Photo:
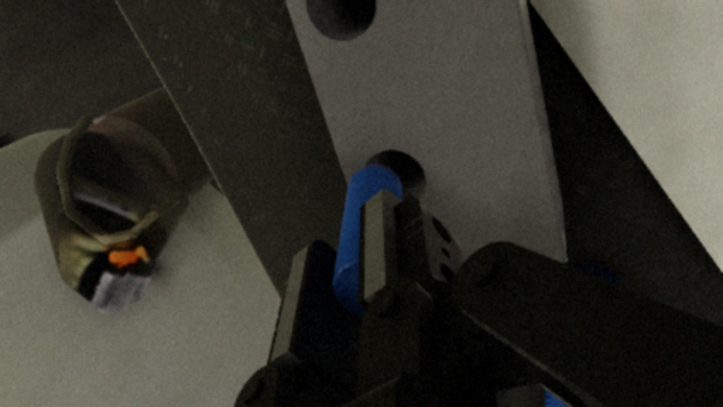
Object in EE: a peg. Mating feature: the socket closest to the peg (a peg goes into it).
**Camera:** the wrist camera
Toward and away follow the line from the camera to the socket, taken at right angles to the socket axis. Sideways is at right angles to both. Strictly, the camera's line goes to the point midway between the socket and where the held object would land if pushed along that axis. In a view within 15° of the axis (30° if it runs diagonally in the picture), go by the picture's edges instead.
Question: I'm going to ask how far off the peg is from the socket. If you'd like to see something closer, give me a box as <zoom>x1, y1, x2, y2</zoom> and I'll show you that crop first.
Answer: <zoom>270, 80, 440, 250</zoom>
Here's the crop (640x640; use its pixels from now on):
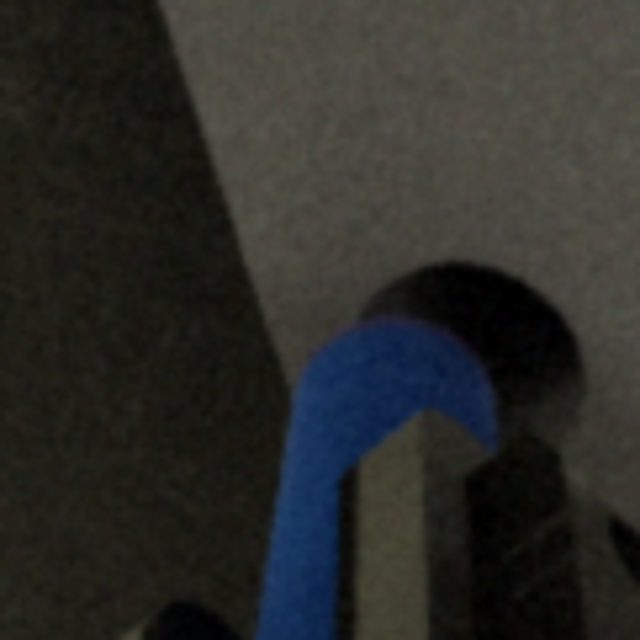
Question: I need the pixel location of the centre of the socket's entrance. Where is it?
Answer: [464, 376]
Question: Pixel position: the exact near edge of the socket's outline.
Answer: [519, 279]
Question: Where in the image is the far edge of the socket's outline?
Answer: [413, 468]
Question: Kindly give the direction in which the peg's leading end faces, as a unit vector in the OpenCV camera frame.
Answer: [0.05, -0.48, 0.87]
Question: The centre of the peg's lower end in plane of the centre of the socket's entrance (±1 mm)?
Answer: No
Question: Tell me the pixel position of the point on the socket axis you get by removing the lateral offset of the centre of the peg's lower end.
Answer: [436, 431]
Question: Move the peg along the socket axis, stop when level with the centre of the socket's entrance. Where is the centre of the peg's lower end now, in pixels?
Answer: [424, 352]
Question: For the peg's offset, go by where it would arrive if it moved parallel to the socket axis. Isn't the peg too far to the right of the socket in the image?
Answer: No
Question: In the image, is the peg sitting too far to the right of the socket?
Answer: No
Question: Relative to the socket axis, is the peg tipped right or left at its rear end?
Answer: Right
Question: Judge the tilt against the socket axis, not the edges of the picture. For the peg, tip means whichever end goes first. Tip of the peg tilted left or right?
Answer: Left
